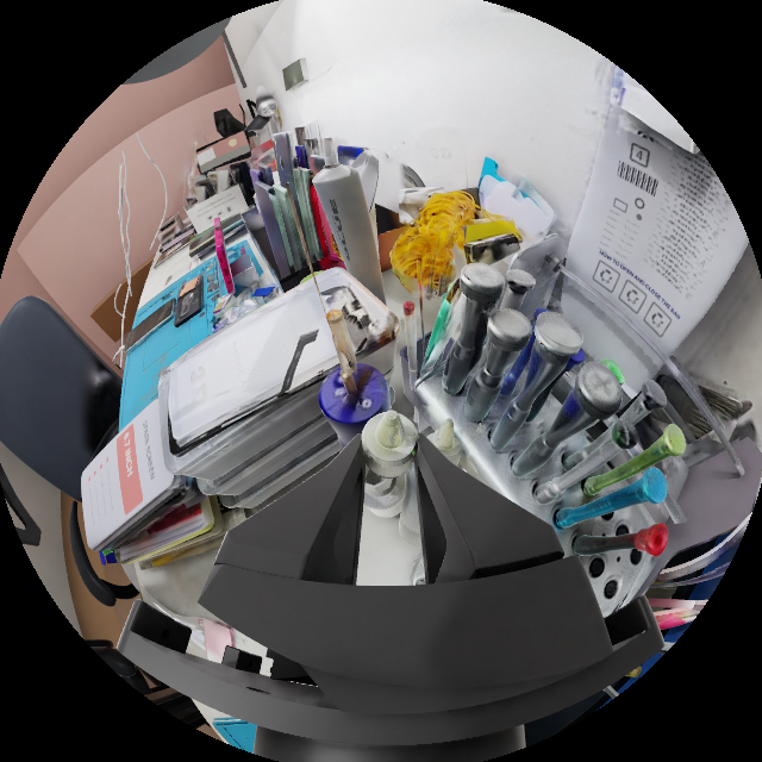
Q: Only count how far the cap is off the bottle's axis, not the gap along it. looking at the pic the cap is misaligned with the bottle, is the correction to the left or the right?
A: to the left
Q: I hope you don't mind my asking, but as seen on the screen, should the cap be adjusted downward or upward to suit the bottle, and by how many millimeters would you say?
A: Downward, 1.8 mm
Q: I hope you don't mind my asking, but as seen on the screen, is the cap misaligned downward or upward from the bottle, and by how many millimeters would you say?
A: Upward, 1.8 mm
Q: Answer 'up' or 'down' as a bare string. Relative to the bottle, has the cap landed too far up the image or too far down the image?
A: up
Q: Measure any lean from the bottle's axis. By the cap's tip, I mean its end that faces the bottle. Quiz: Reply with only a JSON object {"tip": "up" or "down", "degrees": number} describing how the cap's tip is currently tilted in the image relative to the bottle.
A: {"tip": "down", "degrees": 3}
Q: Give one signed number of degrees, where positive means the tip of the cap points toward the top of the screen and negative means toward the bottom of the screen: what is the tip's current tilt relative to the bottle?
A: -3
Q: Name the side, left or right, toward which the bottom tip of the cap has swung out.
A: left
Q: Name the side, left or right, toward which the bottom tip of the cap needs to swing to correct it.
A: right
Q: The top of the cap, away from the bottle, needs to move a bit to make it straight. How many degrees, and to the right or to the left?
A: 6° to the left
